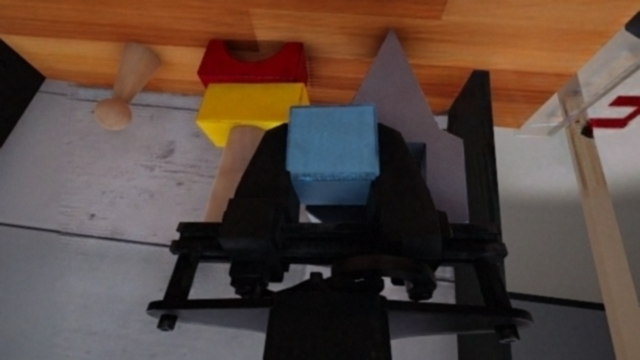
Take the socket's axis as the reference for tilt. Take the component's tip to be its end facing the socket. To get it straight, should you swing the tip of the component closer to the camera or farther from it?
closer
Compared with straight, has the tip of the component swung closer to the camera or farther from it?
farther
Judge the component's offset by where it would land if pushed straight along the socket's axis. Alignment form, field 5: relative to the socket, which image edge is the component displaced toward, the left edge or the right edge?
Left edge
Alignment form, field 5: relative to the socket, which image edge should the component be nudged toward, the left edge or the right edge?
Right edge
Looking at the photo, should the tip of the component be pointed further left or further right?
It should be pointed further right.
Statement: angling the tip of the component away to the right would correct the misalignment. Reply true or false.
true
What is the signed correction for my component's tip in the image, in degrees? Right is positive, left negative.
4.9°
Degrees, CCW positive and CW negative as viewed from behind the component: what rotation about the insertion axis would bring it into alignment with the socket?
-6.0°
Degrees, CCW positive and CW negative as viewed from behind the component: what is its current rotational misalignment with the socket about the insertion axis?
6.0°
